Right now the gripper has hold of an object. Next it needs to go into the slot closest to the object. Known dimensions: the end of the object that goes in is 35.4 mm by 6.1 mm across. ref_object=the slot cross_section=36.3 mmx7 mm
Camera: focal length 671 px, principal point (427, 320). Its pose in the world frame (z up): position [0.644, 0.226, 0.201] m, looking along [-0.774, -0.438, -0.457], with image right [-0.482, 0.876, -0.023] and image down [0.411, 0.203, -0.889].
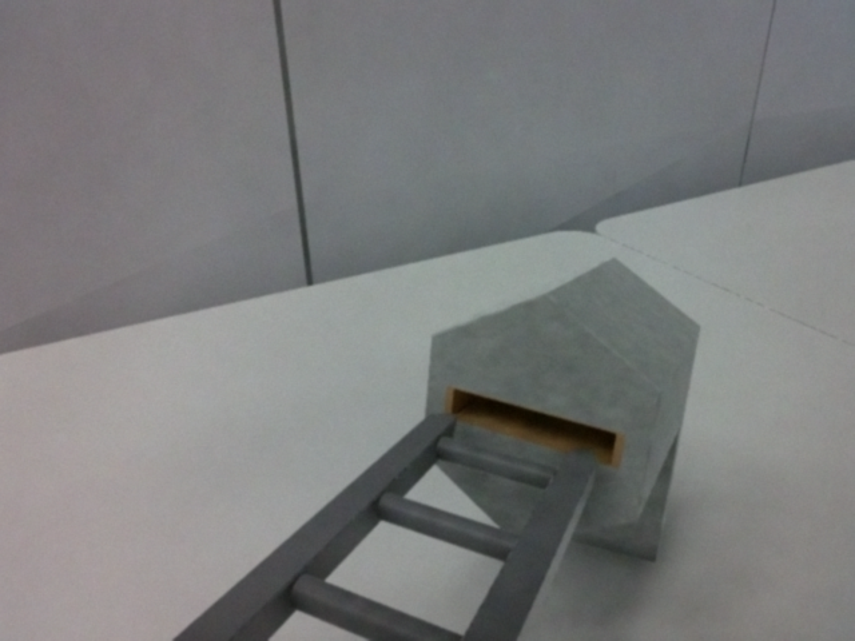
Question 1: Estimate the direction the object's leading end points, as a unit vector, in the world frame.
[-0.98, -0.07, -0.21]
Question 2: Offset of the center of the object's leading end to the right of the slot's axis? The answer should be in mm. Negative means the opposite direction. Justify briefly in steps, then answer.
Leading end at (517, 435), slot at (528, 424)
Gap along the axis ≈ 2.8 mm
Pushed straight in, it lands at (522, 430)
Its miss has a component of 6.2 px to the left
Scale that way ≈ 4.54 px/mm
Offset = 6.2 / 4.54 = 1.4 mm
Answer: -1.4
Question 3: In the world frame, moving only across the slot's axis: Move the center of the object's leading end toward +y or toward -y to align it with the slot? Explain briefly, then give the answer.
Move to the right ≈ 1.4 mm, along [-0.02, 1.00, 0.09]
Move toward the bottom of the picture ≈ -1.6 mm, along [0.22, 0.09, -0.97]
y: 1.4 × 1.0 + -1.6 × 0.09 = 1.3 mm
Answer: +y
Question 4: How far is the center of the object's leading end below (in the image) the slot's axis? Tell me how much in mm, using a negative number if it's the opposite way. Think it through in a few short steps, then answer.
Leading end at (517, 435), slot at (528, 424)
Gap along the axis ≈ 2.8 mm
Pushed straight in, it lands at (522, 430)
Its miss has a component of 6.8 px toward the bottom of the picture
Scale that way ≈ 4.39 px/mm
Offset = 6.8 / 4.39 = 1.5 mm
Answer: 1.5
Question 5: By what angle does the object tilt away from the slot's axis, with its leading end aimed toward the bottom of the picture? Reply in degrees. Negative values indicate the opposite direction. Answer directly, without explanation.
-1
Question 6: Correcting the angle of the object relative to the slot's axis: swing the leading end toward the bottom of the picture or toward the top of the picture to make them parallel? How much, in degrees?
Down, 1°
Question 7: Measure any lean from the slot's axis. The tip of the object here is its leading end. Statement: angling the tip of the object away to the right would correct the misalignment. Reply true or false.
true
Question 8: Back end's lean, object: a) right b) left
a
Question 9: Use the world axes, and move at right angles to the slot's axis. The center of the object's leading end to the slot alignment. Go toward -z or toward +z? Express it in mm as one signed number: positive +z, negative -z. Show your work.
Move to the right ≈ 1.4 mm, along [-0.02, 1.00, 0.09]
Move toward the bottom of the picture ≈ -1.6 mm, along [0.22, 0.09, -0.97]
z: 1.4 × 0.09 + -1.6 × -0.97 = 1.7 mm
Answer: 1.7
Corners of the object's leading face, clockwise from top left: (447, 410), (595, 448), (593, 462), (446, 422)
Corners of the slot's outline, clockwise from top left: (453, 388), (616, 433), (611, 465), (450, 417)
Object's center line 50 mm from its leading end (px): (415, 568)
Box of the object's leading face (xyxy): [446, 410, 595, 462]
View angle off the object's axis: 29°
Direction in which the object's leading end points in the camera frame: [0.41, -0.23, 0.88]
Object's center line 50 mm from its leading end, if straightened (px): (394, 555)
